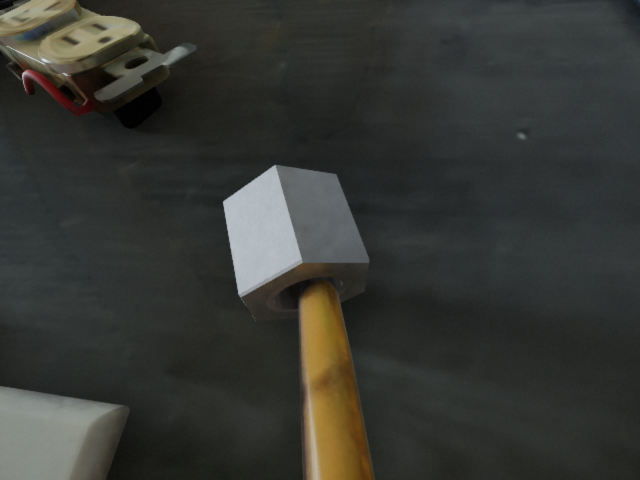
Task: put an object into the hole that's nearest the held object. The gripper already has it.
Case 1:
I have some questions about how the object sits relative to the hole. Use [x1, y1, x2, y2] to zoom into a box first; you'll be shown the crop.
[180, 170, 440, 430]
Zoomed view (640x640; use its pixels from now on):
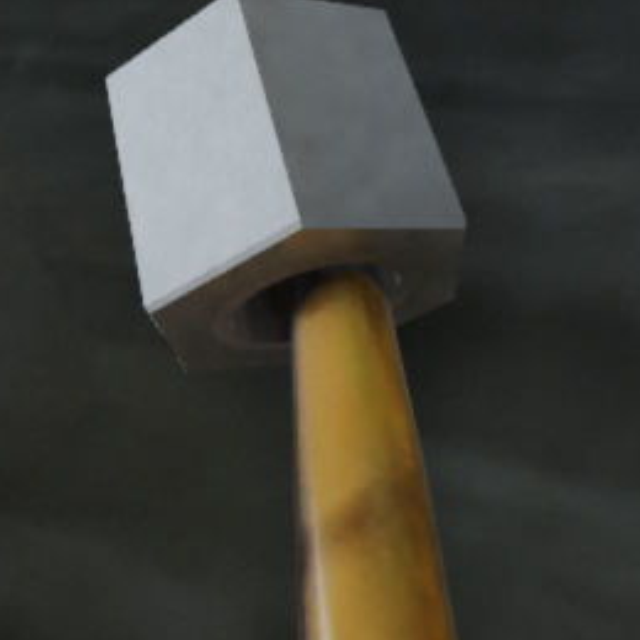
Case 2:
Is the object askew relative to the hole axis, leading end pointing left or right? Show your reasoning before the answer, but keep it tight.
Leading end at (339, 296)
20 mm back along its center line: (367, 546)
If it were straight, that would be at (417, 565)
The difference has a component of 42.8 px left
At about 15.64 px/mm, that's 42.8 / 15.64 = 2.7 mm
Its rear end leans asin(2.7 / 20) = 8° that way, so its leading end points right
Final answer: right
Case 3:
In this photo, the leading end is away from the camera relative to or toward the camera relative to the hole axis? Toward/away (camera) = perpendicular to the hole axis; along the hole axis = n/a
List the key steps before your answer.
Leading end at (339, 296), hole at (317, 305)
Gap along the axis ≈ 1.3 mm
Pushed straight in, it lands at (335, 281)
Its miss has a component of 17.6 px toward the camera
Scale that way ≈ 4.78 px/mm
Offset = 17.6 / 4.78 = 3.7 mm
Final answer: toward
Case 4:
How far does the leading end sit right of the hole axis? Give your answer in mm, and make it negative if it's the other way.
1.9
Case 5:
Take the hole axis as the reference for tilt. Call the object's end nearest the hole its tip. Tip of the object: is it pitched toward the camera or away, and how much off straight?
Away, 18°
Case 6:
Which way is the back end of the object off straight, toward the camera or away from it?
Toward the camera, by 18°.
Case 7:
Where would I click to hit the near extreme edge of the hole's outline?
(306, 270)
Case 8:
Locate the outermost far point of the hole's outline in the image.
(326, 334)
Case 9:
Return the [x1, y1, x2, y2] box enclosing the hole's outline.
[229, 263, 400, 342]
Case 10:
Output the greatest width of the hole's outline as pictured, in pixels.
175
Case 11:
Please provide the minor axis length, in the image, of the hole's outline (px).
66
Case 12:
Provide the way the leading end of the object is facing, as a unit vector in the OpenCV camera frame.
[-0.09, -0.66, 0.74]
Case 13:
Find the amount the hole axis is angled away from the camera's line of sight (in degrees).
68
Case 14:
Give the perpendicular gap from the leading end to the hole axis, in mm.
4.1
